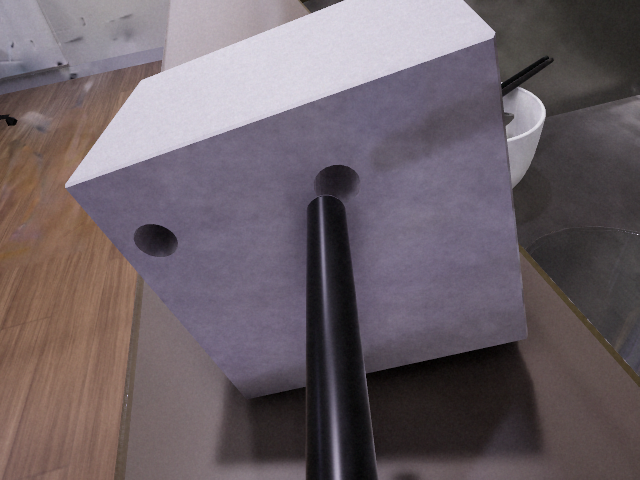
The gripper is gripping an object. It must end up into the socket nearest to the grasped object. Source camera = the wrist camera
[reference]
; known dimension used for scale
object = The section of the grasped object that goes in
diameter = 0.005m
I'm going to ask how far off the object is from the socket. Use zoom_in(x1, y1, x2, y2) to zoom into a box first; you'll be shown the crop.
zoom_in(170, 70, 490, 390)
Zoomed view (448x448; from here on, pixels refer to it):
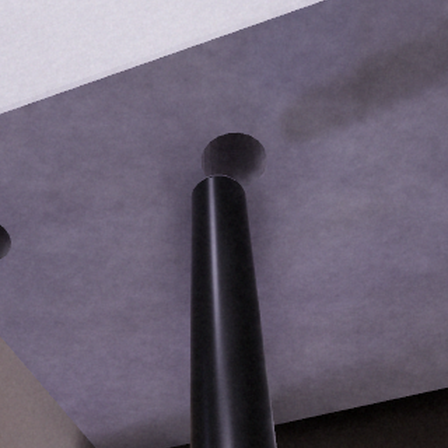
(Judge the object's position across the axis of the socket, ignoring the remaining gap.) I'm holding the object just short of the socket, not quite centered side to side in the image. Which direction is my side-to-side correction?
Rightward.
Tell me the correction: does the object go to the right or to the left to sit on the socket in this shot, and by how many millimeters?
To the right, 2 millimeters
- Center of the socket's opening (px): (234, 161)
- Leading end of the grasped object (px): (217, 191)
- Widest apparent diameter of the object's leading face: 54 px
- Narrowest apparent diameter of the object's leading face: 43 px
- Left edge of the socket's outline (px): (200, 163)
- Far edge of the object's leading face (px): (219, 212)
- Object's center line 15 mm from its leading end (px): (226, 331)
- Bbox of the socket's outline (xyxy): [201, 132, 266, 188]
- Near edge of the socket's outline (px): (232, 132)
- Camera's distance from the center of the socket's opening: 5.8 cm
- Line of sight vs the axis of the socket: 34 deg
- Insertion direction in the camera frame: [-0.02, -0.64, 0.76]
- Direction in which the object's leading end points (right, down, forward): [-0.03, -0.68, 0.74]
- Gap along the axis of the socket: 4 mm
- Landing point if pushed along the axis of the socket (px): (216, 161)
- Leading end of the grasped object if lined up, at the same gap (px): (236, 190)
